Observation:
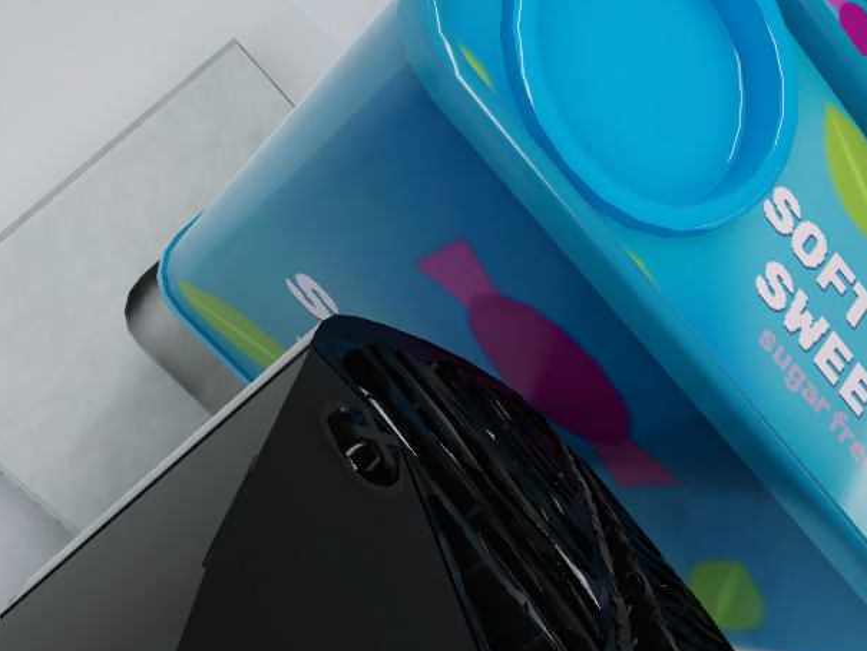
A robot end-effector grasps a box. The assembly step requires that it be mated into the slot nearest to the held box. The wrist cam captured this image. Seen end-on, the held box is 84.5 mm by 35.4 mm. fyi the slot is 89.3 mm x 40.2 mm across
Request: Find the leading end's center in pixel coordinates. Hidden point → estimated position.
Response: (398, 391)
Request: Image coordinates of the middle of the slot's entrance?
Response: (338, 401)
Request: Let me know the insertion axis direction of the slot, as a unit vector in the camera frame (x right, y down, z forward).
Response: [-0.49, 0.04, 0.87]
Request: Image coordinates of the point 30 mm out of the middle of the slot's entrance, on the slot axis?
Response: (393, 397)
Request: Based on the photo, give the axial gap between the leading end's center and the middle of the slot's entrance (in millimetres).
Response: 44.9 mm
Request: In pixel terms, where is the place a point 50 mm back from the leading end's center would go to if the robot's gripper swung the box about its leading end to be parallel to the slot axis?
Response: (551, 378)
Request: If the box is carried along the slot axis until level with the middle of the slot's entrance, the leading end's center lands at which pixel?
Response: (314, 398)
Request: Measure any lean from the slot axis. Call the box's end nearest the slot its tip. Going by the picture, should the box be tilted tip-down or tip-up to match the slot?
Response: tip-up
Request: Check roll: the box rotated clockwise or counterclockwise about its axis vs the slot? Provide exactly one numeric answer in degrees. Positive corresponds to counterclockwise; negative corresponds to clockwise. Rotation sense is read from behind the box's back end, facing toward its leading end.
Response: -1
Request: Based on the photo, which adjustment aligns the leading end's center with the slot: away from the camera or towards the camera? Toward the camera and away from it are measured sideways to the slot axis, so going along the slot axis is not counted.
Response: away
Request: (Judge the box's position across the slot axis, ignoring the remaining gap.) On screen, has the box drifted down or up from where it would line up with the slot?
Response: Up
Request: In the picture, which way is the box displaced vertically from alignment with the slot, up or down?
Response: Up
